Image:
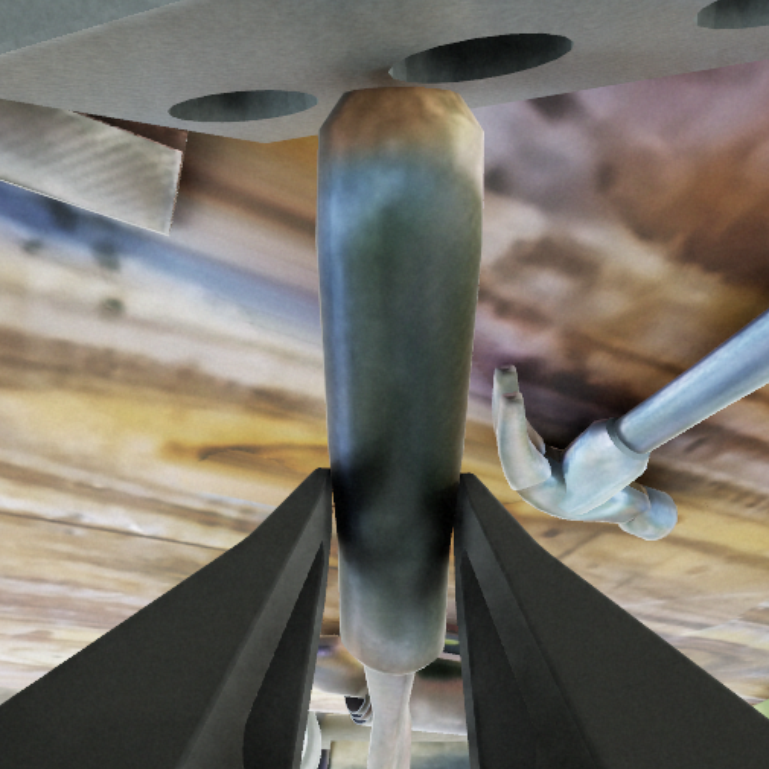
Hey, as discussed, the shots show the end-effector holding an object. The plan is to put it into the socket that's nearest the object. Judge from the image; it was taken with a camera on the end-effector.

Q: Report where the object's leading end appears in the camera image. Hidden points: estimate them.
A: (400, 95)
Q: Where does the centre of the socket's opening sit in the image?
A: (478, 61)
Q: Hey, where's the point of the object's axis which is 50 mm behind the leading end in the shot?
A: (395, 397)
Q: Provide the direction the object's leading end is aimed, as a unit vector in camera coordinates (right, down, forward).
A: [0.01, -0.93, -0.37]
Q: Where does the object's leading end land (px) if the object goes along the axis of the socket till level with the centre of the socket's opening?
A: (398, 69)
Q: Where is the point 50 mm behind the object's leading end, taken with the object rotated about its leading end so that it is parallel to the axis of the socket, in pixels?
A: (423, 401)
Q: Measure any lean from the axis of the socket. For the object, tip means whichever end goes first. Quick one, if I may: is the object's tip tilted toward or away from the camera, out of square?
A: Toward
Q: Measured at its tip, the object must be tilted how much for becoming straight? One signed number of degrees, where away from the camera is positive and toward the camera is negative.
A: +2.5°
